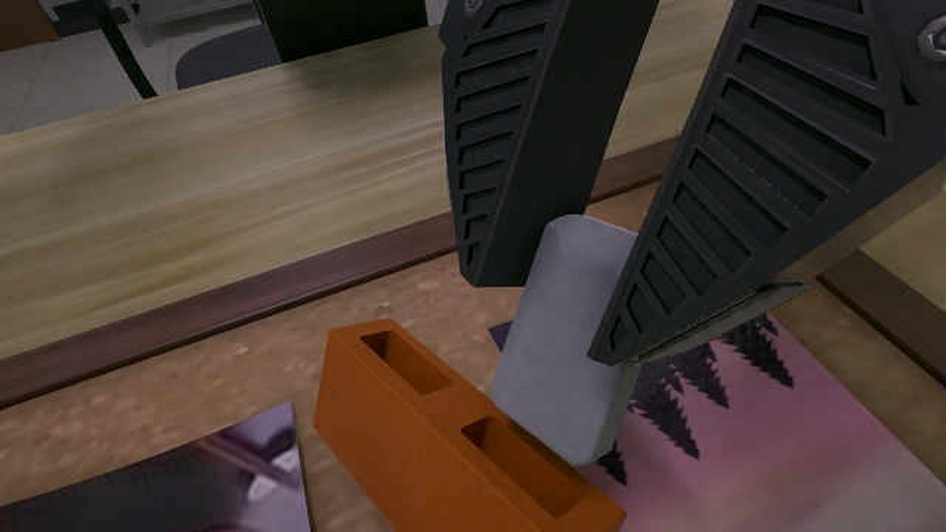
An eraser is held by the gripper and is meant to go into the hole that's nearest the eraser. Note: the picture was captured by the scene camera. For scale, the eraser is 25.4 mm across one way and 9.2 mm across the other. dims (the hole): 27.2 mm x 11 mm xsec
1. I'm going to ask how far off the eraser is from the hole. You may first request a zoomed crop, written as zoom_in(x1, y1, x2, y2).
zoom_in(350, 112, 770, 532)
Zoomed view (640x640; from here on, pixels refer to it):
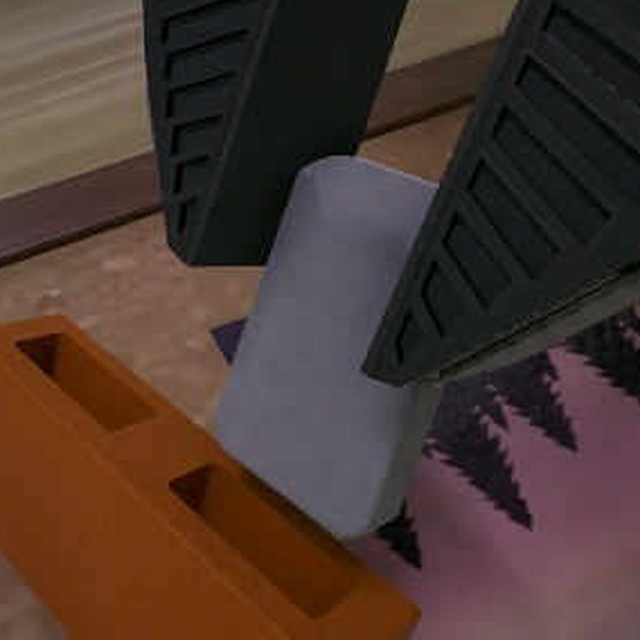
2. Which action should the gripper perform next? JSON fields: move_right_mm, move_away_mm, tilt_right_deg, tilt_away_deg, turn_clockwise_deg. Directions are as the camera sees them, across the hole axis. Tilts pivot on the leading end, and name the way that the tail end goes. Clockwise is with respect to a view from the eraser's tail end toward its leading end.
{"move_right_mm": -2.1, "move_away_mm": -0.2, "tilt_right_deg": 1, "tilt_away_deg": -6, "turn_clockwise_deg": -2}
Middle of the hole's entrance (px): [259, 532]
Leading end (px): [294, 483]
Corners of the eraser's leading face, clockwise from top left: [208, 442], [251, 430], [388, 529], [348, 551]
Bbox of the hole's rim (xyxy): [163, 460, 362, 623]
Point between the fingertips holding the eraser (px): [337, 302]
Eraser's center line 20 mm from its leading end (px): [341, 346]
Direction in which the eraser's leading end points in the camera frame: [-0.26, 0.93, 0.25]
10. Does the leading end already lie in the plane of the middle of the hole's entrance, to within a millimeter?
No
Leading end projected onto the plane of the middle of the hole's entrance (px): [274, 538]
